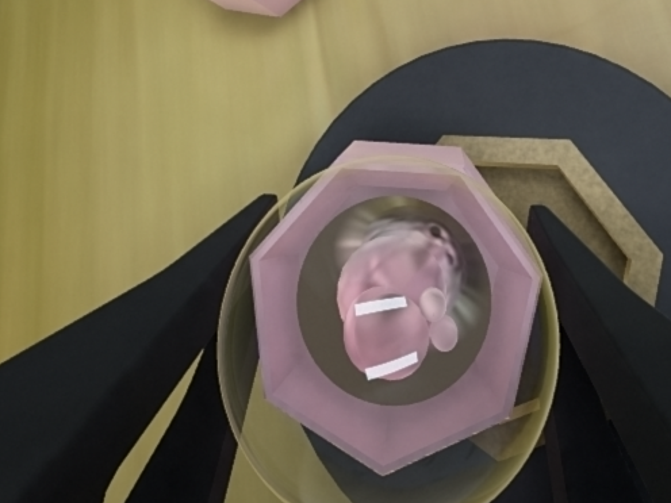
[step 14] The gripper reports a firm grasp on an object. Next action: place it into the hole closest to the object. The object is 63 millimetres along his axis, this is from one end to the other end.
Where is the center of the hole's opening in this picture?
(502, 278)
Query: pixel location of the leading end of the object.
(400, 260)
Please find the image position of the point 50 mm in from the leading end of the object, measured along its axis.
(390, 332)
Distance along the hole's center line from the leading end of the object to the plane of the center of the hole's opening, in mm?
Can't tell exactly from nearly end-on: probably 0 to 15 mm. A side view would settle it.
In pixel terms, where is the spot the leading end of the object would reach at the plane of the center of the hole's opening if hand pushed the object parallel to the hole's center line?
(413, 258)
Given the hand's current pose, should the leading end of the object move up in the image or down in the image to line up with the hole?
Down
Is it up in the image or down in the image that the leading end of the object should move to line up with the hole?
Down
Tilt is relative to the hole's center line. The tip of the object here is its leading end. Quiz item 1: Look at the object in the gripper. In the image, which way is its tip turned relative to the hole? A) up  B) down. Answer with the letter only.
A
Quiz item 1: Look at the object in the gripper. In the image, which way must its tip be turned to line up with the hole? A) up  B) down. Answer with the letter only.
B
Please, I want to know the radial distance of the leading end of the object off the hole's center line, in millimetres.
19.3 mm
